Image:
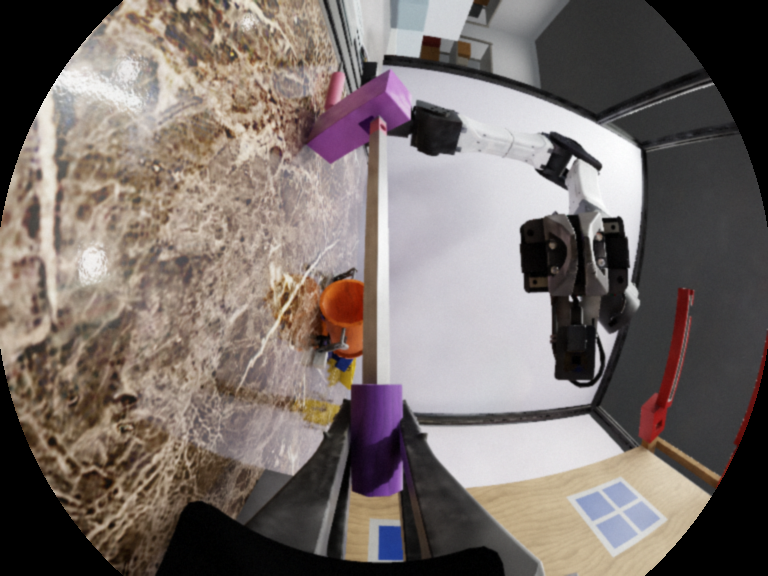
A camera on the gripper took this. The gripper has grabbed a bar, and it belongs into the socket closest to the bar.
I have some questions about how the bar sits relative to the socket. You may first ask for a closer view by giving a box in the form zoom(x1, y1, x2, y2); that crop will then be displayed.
zoom(300, 80, 400, 180)
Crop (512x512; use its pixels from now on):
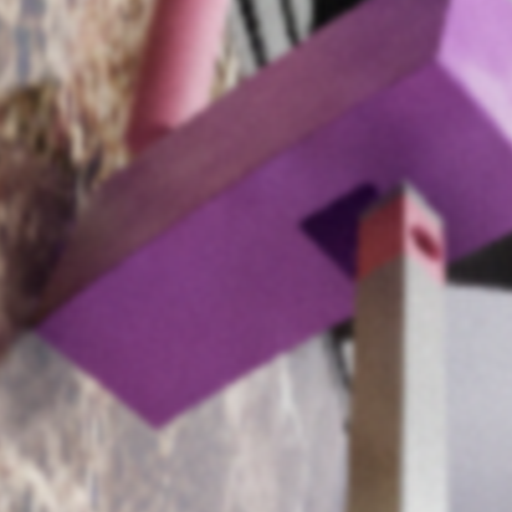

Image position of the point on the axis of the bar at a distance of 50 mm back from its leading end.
(396, 468)

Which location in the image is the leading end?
(401, 192)

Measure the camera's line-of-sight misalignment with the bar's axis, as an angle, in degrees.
33°

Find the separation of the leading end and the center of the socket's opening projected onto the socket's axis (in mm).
2.2 mm

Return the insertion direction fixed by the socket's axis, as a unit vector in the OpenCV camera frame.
[0.09, -0.93, 0.36]

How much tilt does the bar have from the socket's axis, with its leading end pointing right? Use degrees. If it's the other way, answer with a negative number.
-5

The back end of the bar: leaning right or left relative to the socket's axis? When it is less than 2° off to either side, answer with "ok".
right

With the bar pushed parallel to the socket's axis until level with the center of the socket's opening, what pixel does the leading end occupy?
(403, 182)

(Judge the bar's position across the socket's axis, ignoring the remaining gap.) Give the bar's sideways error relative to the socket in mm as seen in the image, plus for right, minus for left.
+3.7 mm

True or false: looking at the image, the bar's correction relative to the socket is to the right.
False

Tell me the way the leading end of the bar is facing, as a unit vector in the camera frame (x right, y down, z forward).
[0.00, -0.93, 0.36]

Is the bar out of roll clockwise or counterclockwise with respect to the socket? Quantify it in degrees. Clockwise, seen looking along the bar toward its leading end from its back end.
Hard to tell from this view: somewhere between 10° clockwise and 17° counterclockwise. A closer look or another angle would help.

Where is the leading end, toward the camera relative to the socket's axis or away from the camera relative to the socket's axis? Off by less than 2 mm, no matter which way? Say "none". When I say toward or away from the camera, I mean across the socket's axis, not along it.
toward

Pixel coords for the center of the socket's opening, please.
(360, 233)
